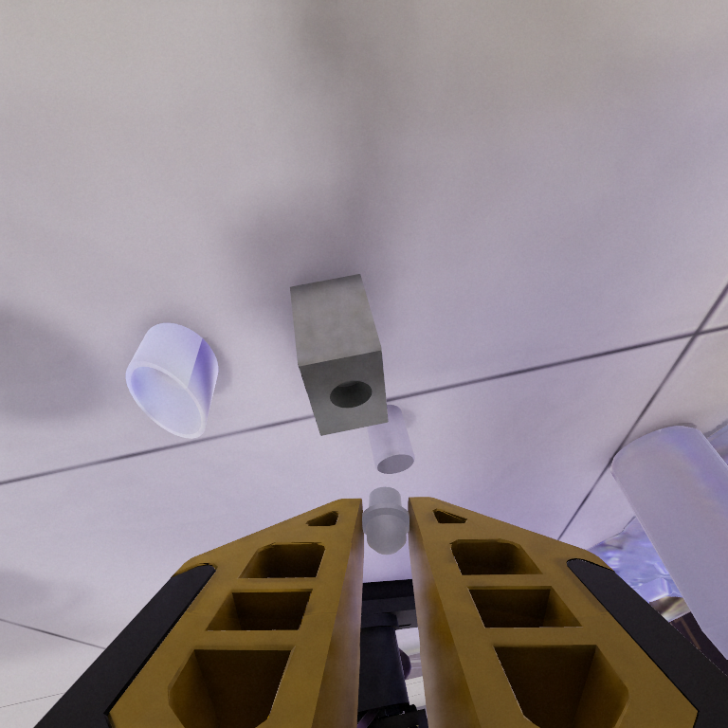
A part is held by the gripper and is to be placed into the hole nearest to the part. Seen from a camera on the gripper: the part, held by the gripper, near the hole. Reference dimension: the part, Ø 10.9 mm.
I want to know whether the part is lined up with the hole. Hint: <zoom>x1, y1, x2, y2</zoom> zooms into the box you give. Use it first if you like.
<zoom>240, 310, 500, 570</zoom>
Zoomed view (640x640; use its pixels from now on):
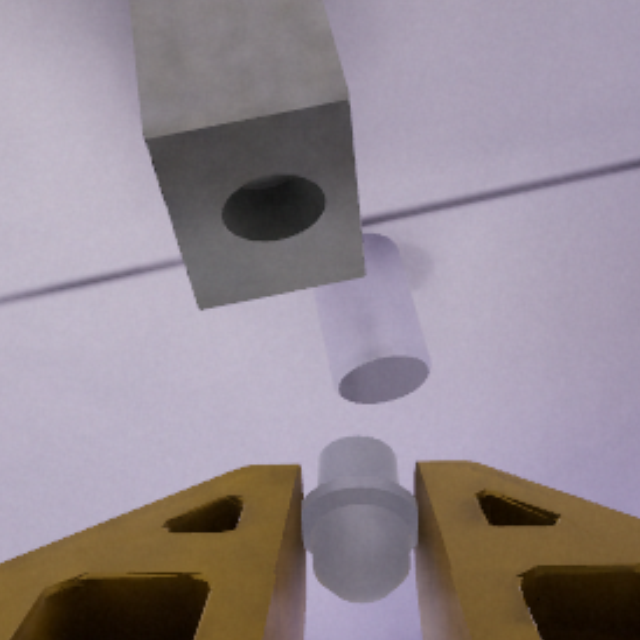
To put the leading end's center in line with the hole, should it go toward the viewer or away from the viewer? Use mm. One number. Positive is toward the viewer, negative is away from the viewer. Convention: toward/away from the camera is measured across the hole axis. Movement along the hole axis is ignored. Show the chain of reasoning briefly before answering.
Leading end at [357, 463], hole at [274, 209]
Gap along the axis ≈ 30.7 mm
Pushed straight in, it lands at [300, 206]
Its miss has a component of 2.5 px away from the viewer
Scale that way ≈ 5.47 px/mm
Offset = 2.5 / 5.47 = 0.5 mm
Answer: 0.5
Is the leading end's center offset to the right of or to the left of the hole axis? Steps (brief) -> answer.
Leading end at [357, 463], hole at [274, 209]
Gap along the axis ≈ 30.7 mm
Pushed straight in, it lands at [300, 206]
Its miss has a component of 26.4 px to the right
Scale that way ≈ 8.95 px/mm
Offset = 26.4 / 8.95 = 2.9 mm
Answer: Right
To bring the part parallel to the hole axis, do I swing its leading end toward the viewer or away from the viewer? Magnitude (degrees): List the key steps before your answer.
If it were straight, the part would be seen about 66° from end-on
It's seen about 50° from end-on
Its rear end leans 66 - 50 = 16° toward the viewer, so its leading end points away from the viewer
Answer: 16° toward
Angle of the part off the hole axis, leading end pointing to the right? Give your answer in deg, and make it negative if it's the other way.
8
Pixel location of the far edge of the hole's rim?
[281, 239]
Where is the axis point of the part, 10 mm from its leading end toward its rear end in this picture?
[361, 557]
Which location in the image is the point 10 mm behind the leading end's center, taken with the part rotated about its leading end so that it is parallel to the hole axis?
[381, 571]
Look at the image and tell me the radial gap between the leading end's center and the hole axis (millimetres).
3.0
